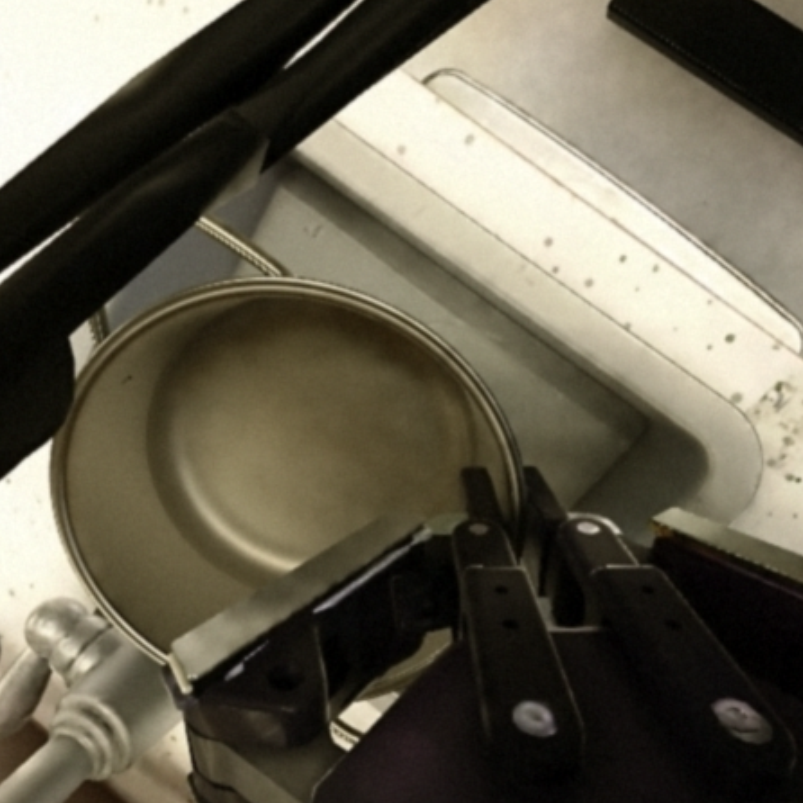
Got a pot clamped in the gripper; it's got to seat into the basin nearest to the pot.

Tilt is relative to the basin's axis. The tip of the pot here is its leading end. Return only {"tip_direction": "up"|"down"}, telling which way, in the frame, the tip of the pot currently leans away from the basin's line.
{"tip_direction": "up"}

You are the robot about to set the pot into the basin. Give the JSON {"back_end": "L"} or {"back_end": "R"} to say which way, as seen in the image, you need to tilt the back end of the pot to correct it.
{"back_end": "L"}

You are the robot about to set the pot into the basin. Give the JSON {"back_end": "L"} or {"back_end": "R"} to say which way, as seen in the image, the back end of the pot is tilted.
{"back_end": "R"}

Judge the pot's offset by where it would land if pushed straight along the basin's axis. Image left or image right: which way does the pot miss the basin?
Image left

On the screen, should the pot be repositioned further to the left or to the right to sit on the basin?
It should be repositioned further to the right.

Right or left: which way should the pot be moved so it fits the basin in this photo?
right
